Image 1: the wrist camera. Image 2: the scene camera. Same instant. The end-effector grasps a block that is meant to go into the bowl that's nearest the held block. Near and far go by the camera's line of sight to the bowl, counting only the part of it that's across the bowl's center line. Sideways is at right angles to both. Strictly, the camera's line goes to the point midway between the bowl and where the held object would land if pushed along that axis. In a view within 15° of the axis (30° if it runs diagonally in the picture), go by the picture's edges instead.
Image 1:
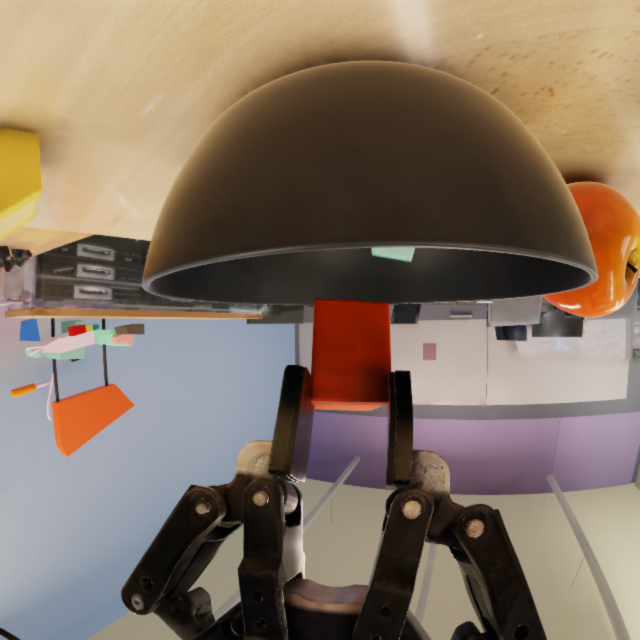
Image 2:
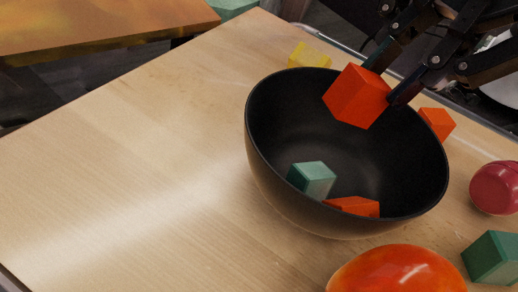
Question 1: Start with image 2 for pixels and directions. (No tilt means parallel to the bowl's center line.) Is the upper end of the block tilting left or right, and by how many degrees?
Right, 12 degrees

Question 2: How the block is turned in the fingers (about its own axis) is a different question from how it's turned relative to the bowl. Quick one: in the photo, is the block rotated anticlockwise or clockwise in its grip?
It's rotated clockwise in its grip.

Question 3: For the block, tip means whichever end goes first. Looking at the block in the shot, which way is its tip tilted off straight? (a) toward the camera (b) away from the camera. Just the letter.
a

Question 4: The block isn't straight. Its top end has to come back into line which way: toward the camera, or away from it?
toward

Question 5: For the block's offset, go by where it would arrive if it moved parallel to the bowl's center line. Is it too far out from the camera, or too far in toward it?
Too far out from the camera, 4 mm.

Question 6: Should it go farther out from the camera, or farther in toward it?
Farther in toward the camera, 4 mm.

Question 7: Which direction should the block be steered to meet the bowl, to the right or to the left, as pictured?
It should be steered to the right.

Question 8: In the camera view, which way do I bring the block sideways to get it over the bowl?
To the right
